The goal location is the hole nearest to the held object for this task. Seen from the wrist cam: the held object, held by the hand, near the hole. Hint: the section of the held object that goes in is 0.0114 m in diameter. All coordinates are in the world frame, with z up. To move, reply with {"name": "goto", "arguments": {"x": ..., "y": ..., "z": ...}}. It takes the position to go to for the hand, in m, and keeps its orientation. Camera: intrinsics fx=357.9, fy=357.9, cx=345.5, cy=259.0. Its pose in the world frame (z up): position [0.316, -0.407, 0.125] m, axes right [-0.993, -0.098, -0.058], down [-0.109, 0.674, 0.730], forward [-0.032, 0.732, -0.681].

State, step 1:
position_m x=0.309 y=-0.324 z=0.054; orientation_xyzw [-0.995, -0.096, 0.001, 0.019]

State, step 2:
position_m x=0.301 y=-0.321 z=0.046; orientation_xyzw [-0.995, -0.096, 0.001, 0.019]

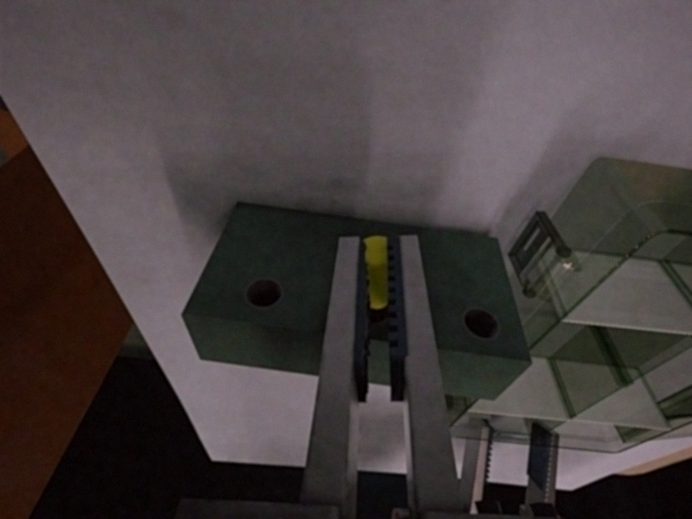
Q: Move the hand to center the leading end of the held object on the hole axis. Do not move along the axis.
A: {"name": "goto", "arguments": {"x": 0.302, "y": -0.321, "z": 0.046}}
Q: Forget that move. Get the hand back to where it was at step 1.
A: {"name": "goto", "arguments": {"x": 0.309, "y": -0.324, "z": 0.054}}
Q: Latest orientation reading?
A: [-0.995, -0.096, 0.001, 0.019]
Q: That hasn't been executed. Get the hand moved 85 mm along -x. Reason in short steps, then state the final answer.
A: Now at x=0.301 y=-0.321 z=0.046
Move by x=-0.085 y=0.000 z=0.000
x: 0.301 - 0.085 = 0.216
y: -0.321 + 0.000 = -0.321
z: 0.046 + 0.000 = 0.046
So: {"name": "goto", "arguments": {"x": 0.216, "y": -0.321, "z": 0.046}}
